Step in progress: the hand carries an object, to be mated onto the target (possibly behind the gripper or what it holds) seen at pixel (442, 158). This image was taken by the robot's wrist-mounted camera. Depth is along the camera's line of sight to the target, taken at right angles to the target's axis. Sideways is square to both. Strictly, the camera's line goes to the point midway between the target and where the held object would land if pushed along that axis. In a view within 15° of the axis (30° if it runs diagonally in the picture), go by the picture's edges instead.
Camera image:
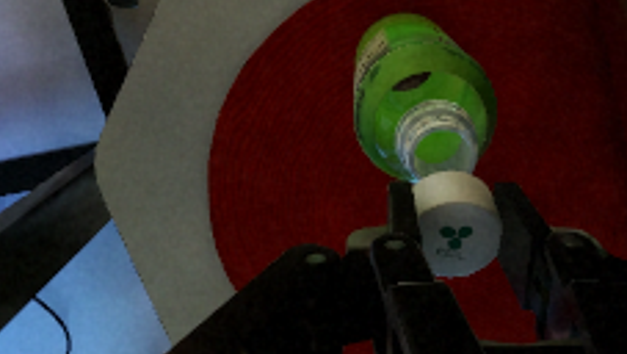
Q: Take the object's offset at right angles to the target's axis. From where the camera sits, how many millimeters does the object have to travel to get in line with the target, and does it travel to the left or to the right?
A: 4.5 mm, to the right
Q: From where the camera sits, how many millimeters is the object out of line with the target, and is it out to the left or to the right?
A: 4.5 mm, to the left
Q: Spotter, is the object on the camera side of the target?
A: No
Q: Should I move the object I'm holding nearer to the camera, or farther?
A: I should move it nearer.
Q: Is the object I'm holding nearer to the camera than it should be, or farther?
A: It's farther than it should be.
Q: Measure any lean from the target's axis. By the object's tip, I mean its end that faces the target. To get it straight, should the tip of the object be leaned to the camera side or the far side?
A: Lean it 9.3° to the far side.
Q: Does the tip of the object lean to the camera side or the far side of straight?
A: It leans to the camera side, by 9.3°.
